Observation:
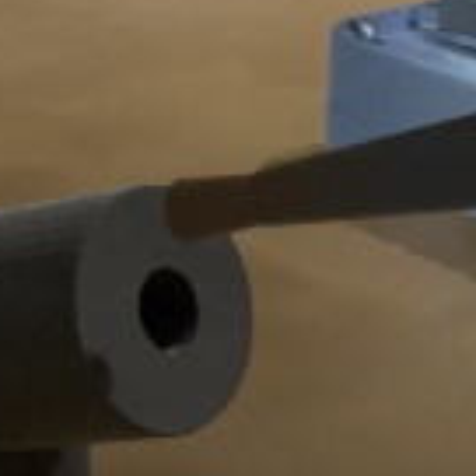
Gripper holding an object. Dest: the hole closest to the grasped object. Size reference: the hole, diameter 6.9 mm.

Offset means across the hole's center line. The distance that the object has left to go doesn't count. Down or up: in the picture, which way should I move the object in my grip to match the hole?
down
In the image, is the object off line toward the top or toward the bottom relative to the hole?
Toward the top
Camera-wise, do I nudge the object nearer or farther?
farther
